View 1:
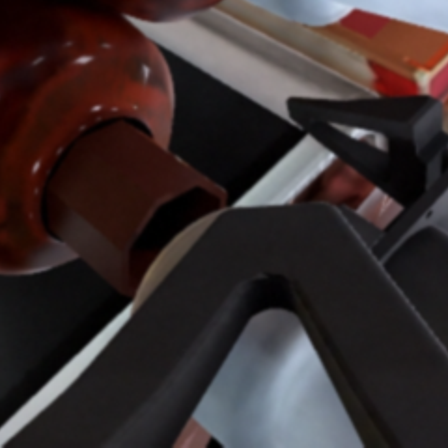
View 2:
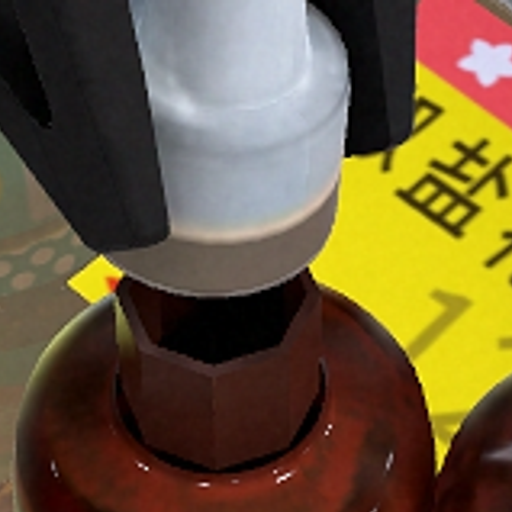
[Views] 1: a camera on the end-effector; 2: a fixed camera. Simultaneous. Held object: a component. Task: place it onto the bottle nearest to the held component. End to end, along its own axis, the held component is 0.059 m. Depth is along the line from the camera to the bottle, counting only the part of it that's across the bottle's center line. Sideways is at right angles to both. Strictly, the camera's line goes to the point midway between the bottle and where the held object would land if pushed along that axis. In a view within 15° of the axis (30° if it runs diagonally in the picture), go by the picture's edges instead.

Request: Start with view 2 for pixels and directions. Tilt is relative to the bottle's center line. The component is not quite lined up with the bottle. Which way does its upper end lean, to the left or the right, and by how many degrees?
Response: To the right, 5°
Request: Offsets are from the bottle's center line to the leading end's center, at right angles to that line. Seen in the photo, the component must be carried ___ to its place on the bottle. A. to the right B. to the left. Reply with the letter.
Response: A
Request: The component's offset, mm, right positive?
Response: -0.9 mm
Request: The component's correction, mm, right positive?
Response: 0.9 mm
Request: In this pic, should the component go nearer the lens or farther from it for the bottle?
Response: Nearer
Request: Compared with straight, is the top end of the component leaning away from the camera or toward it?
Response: Away
